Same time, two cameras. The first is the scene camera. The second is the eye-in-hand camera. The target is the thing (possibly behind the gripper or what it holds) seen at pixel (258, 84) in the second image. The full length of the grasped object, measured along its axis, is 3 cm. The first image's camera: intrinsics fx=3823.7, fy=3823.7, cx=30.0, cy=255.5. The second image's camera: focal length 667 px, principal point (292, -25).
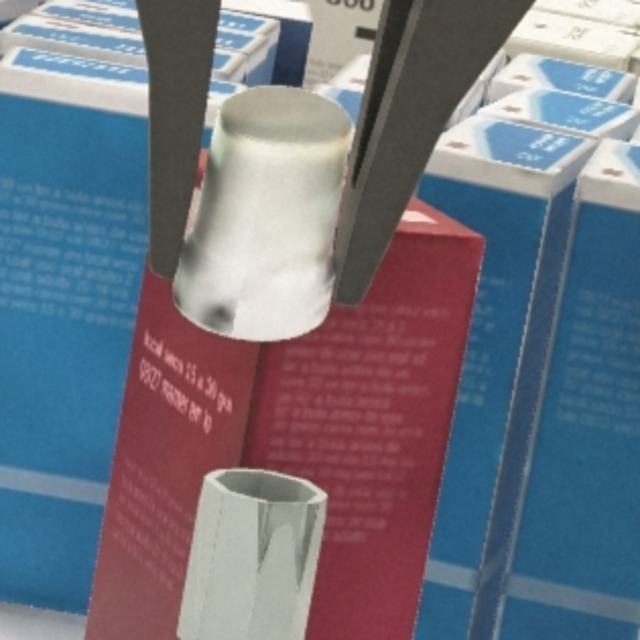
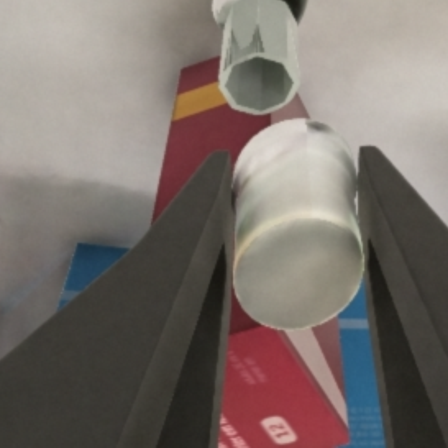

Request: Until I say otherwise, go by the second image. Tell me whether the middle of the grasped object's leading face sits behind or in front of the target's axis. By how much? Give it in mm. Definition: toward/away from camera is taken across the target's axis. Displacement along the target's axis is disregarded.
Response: 0.0 mm
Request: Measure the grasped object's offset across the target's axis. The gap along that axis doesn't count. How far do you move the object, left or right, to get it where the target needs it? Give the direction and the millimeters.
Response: 6.5 mm left
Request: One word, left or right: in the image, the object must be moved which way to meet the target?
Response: left
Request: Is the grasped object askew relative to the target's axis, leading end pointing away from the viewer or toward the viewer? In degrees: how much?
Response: 18° away
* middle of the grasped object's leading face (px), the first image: (250, 303)
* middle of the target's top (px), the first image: (266, 486)
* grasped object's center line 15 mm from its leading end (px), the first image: (268, 209)
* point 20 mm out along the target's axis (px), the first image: (290, 347)
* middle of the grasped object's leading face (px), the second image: (293, 171)
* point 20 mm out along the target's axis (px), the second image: (257, 151)
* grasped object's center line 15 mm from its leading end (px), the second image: (295, 217)
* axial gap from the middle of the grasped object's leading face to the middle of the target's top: 25.3 mm
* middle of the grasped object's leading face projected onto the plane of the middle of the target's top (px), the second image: (289, 84)
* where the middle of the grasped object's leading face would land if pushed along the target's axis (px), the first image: (220, 479)
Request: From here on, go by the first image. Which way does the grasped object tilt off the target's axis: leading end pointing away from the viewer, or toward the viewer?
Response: away
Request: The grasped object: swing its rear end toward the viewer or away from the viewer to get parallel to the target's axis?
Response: away
